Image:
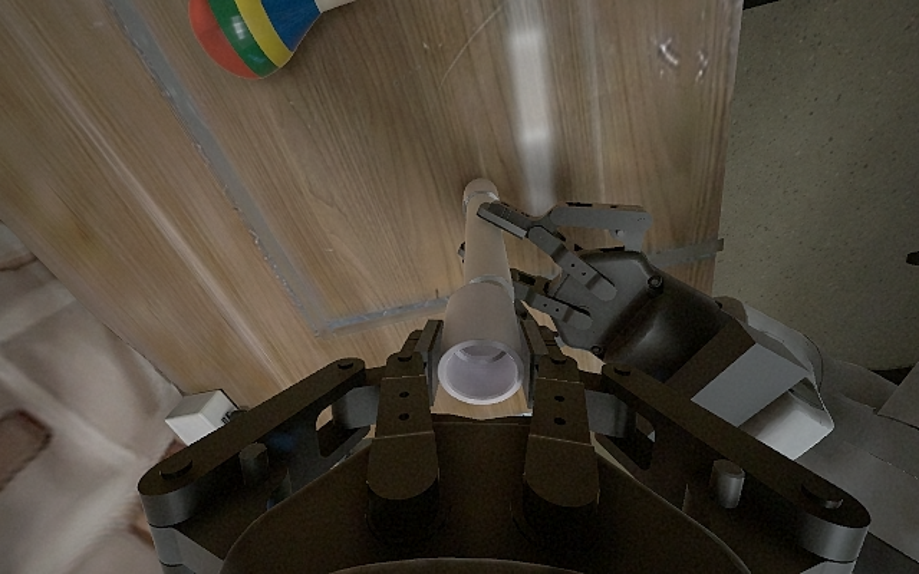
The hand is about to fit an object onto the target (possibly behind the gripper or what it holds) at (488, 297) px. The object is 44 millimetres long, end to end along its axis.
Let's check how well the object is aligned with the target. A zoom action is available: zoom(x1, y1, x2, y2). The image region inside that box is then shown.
zoom(360, 260, 550, 450)
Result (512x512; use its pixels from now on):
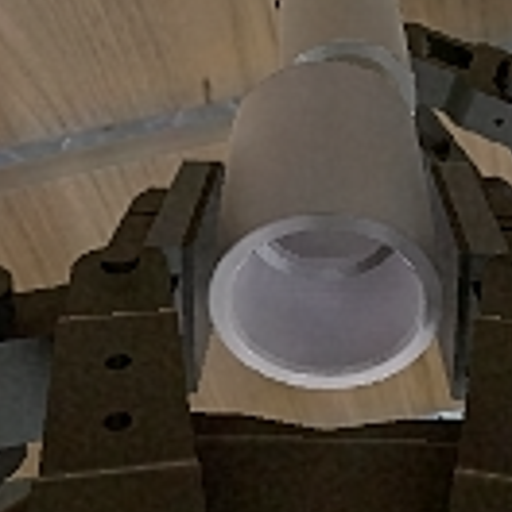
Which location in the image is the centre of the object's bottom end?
(323, 139)
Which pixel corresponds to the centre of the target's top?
(345, 102)
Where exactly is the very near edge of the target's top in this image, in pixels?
(343, 41)
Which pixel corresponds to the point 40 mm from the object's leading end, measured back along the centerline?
(325, 288)
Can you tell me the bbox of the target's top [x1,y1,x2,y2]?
[276, 42, 415, 157]
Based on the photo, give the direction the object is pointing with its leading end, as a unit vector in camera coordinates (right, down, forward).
[0.05, -0.49, 0.87]
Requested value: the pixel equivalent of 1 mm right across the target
5.2
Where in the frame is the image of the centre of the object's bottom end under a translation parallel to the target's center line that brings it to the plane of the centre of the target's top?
(322, 109)
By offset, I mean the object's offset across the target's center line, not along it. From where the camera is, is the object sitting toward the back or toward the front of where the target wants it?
back
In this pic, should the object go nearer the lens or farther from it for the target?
Nearer
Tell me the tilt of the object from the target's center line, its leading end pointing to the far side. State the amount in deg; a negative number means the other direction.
2
